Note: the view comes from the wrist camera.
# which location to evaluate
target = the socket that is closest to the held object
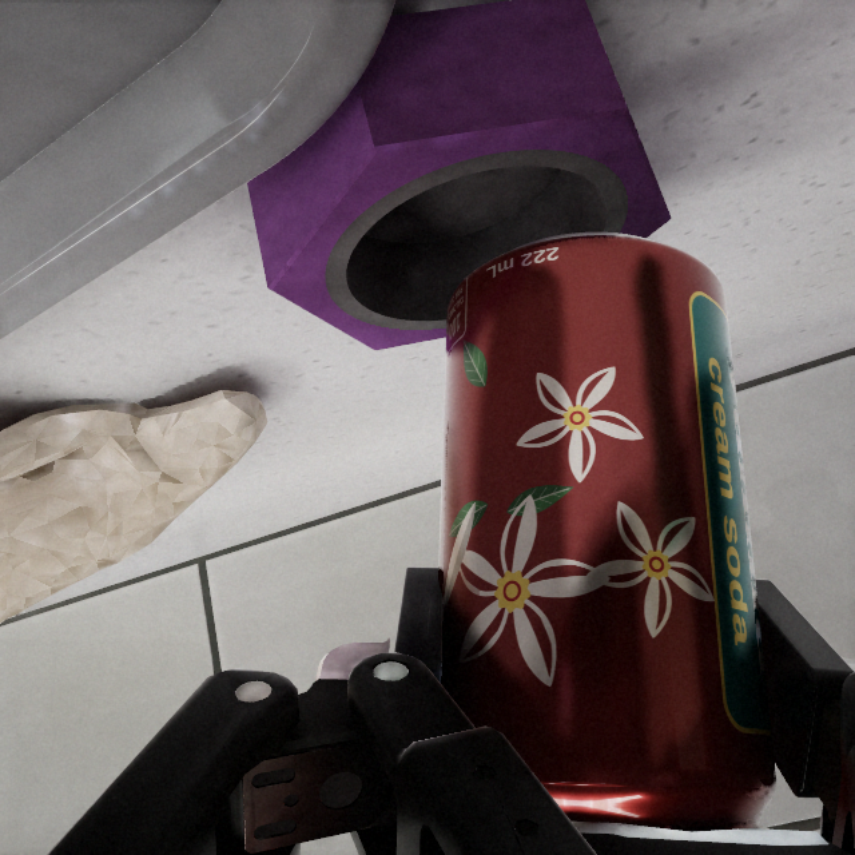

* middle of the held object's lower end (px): [581, 292]
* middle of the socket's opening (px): [477, 254]
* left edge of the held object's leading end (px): [471, 304]
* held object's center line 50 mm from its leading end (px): [588, 520]
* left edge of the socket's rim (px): [354, 297]
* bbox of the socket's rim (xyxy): [346, 166, 607, 320]
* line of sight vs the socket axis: 60°
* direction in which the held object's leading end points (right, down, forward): [0.04, -0.93, 0.36]
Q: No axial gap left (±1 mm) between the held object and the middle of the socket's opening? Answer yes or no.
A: no
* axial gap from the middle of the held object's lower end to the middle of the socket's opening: 16.0 mm
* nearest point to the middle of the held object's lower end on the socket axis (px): [495, 317]
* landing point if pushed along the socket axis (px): [560, 230]
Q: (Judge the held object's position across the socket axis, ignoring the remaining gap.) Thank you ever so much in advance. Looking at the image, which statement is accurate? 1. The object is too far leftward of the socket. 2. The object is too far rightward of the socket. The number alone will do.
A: 2
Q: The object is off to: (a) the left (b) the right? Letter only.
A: b
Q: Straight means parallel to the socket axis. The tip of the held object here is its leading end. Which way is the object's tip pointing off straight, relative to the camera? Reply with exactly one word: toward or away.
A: away
